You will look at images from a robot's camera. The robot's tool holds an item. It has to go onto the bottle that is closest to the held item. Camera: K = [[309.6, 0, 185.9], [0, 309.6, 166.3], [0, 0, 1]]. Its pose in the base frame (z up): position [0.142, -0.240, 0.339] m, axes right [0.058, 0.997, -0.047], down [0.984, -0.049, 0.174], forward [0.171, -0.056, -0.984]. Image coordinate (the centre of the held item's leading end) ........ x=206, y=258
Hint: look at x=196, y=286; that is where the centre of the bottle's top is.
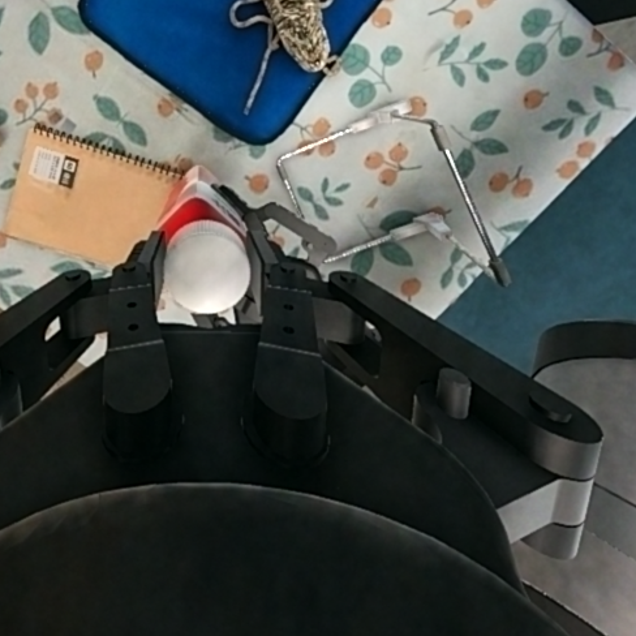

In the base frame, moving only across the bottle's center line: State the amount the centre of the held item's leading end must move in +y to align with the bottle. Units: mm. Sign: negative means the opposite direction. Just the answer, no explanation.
-6.1
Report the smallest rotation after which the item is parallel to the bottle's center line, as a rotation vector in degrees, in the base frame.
[0, 1, 0]
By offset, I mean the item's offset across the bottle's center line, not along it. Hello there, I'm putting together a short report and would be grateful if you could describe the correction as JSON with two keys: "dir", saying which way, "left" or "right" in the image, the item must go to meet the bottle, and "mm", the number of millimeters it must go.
{"dir": "left", "mm": 5.2}
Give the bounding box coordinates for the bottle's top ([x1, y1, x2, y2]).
[166, 258, 226, 313]
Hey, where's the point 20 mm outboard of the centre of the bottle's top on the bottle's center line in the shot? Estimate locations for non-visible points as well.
x=195, y=309
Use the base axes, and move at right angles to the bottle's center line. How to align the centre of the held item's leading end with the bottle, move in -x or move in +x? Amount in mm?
19.2 mm +x
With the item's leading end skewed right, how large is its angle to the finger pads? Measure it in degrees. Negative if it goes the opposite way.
0
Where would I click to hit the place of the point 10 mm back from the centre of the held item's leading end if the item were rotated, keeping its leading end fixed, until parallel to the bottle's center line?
x=206, y=268
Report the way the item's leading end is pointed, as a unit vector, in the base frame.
[0.02, 0.01, -1.00]
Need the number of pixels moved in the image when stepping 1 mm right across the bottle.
1.8
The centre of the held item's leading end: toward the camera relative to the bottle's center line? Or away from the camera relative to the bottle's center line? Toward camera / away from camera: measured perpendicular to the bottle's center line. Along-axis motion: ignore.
Toward
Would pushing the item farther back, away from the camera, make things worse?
No
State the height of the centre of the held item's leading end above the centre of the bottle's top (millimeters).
6.3
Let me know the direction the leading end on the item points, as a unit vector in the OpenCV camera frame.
[0.05, -0.16, 0.99]
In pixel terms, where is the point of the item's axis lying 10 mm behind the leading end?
x=206, y=267
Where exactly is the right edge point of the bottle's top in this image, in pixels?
x=227, y=287
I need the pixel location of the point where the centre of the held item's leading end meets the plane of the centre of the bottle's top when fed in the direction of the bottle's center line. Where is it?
x=205, y=253
